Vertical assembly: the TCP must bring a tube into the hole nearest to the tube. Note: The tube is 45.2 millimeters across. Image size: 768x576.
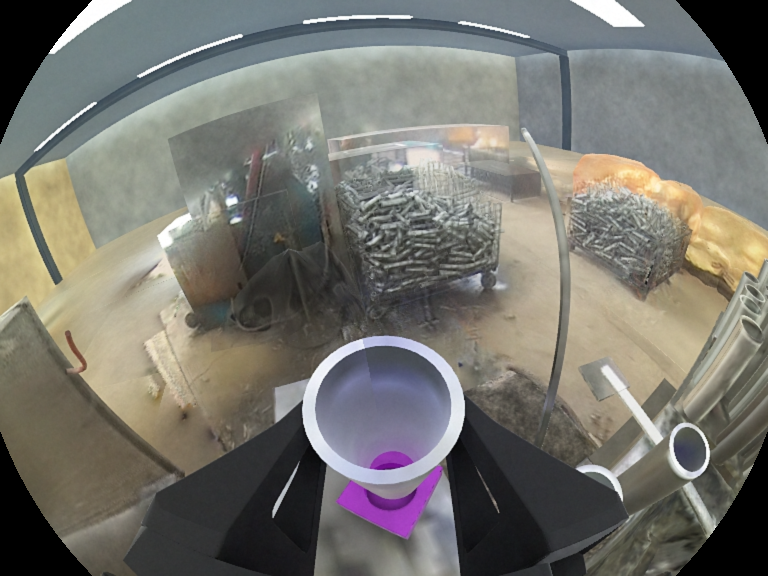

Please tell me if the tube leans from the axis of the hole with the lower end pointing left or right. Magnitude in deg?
left, 1°
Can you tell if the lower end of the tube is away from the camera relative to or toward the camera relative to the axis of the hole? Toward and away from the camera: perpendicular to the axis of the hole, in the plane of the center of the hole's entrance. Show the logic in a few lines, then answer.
Lower end at [392, 472], hole at [390, 486]
Gap along the axis ≈ 23.6 mm
Pushed straight in, it lands at [395, 480]
Its miss has a component of 3.4 px away from the camera
Scale that way ≈ 1.03 px/mm
Offset = 3.4 / 1.03 = 3.3 mm
Answer: away
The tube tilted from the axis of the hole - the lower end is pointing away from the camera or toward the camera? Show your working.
If it were straight, the tube would be seen about 19° from end-on
It's seen about 7° from end-on
Its back end leans 19 - 7 = 12° toward the camera, so its lower end points away from the camera
Answer: away
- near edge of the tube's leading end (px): [402, 497]
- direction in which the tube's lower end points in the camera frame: [0.04, 0.70, 0.72]
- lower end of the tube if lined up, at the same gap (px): [387, 478]
